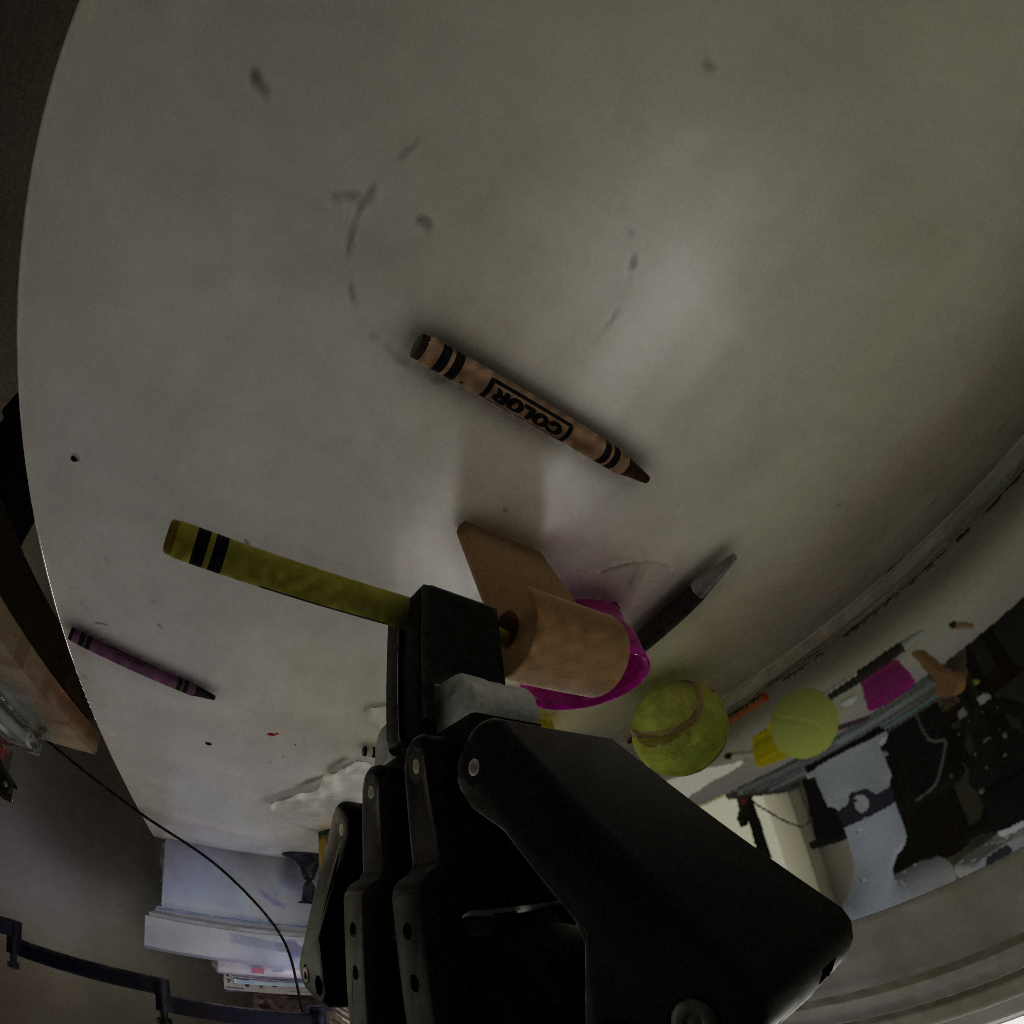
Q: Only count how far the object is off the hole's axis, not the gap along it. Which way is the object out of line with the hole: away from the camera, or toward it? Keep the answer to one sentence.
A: It is out of line toward the camera.
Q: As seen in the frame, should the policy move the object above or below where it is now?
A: Above
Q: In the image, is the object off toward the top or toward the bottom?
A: Bottom
